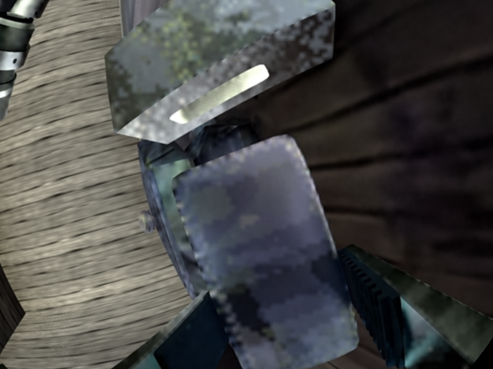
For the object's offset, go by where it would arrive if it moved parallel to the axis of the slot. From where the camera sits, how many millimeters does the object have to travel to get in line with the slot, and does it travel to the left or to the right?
5.1 mm, to the right

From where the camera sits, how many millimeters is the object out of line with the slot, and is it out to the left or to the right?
5.1 mm, to the left

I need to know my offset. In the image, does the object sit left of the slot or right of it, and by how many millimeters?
Left of it, 5.1 mm

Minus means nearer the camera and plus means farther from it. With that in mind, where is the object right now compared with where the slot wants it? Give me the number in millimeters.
-17.6 mm
